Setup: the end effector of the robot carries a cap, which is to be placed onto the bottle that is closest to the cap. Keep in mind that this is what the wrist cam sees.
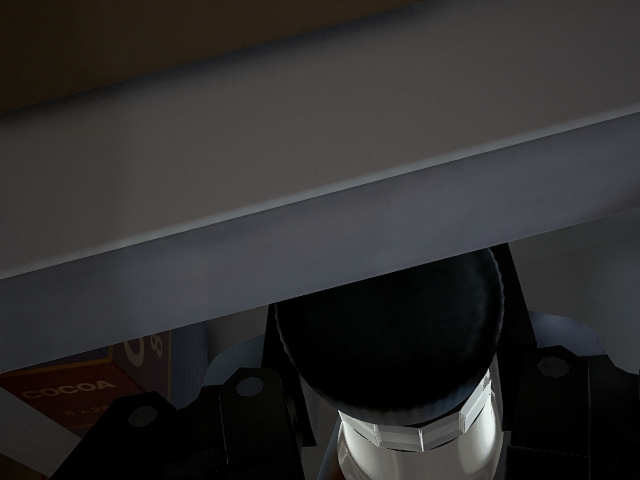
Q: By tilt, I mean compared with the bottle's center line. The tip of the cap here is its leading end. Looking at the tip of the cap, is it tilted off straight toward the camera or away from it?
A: Away
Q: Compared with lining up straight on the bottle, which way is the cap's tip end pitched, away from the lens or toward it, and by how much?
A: Away from the lens, 8°
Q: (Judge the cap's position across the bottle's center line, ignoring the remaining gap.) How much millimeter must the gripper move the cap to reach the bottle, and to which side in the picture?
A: 1.8 mm to the right
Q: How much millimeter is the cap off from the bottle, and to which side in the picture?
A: 1.8 mm to the left
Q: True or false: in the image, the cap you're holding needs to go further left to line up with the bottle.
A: False
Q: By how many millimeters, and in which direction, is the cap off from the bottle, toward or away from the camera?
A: 2.8 mm away from the camera
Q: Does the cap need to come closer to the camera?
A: Yes.
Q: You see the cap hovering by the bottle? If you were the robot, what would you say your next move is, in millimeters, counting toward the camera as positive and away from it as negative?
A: +2.8 mm
